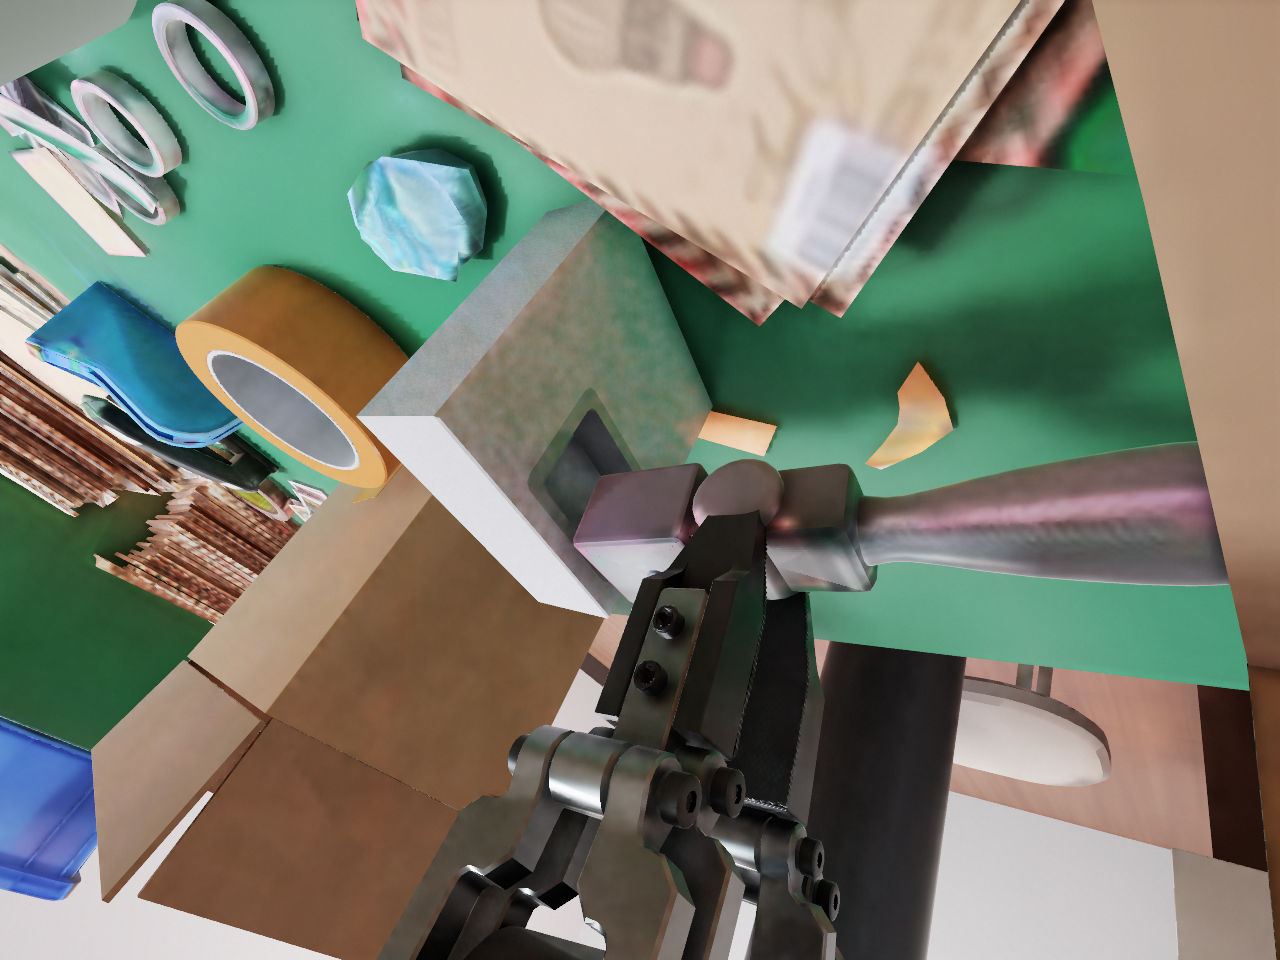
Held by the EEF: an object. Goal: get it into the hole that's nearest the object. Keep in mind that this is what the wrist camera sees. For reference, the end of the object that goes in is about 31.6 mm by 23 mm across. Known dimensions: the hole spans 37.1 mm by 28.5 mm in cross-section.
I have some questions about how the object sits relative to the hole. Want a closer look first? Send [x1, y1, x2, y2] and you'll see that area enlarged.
[430, 230, 1070, 870]
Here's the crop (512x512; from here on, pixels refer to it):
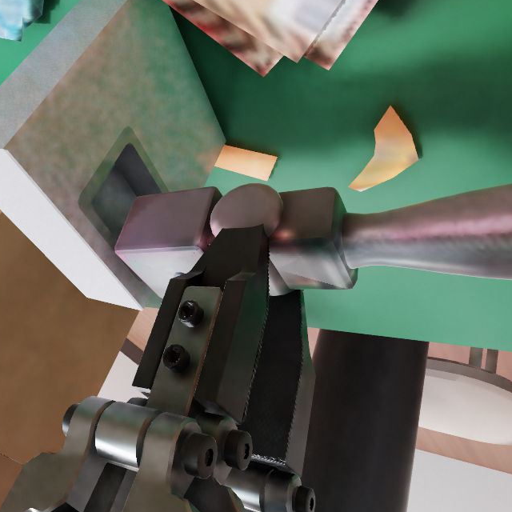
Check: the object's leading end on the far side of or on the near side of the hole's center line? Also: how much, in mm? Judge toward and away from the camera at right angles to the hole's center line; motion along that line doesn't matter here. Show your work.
Leading end at [147, 248], hole at [135, 206]
Gap along the axis ≈ 5.6 mm
Pushed straight in, it lands at [134, 246]
Its miss has a component of 4.3 px to the far side
Scale that way ≈ 1.75 px/mm
Offset = 4.3 / 1.75 = 2.5 mm
Answer: 2.5 mm to the far side
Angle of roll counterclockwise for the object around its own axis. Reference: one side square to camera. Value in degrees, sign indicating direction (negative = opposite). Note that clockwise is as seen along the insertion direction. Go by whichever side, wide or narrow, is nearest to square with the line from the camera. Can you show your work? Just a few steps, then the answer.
Across its leading end, its midline runs from [137, 277] to [157, 222]
Square to the camera, that would run from [149, 281] to [145, 216]
So it's rolled about 36° clockwise
Answer: -36
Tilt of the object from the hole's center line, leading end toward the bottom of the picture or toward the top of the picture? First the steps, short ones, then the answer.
Leading end at [147, 248]
50 mm back along its center line: [287, 240]
If it were straight, that would be at [287, 269]
The difference has a component of 28.5 px toward the top of the picture
At about 3.51 px/mm, that's 28.5 / 3.51 = 8.1 mm
Its back end leans asin(8.1 / 50) = 9° that way, so its leading end points toward the bottom of the picture
Answer: down
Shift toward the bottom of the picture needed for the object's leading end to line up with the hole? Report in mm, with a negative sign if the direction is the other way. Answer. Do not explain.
-14.0
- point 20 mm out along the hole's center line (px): [183, 210]
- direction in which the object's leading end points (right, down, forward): [-0.83, 0.10, 0.55]
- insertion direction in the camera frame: [-0.83, -0.06, 0.56]
